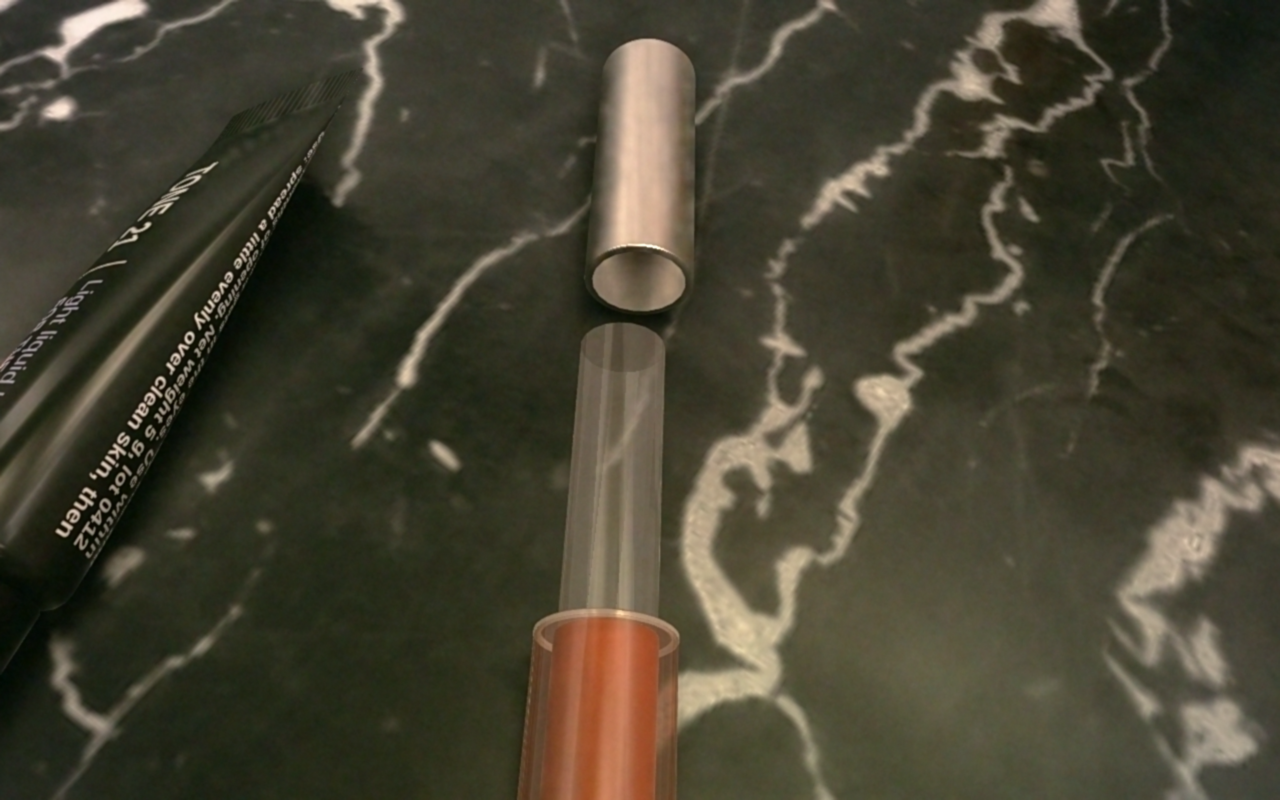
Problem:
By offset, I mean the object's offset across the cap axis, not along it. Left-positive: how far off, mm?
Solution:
1.6 mm
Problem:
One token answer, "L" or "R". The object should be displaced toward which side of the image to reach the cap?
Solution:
R
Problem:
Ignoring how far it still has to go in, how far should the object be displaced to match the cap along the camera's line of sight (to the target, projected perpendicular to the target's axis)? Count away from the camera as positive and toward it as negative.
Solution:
-1.9 mm
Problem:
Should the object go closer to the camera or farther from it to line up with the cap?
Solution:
Closer
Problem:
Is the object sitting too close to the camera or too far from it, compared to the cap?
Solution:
Too far
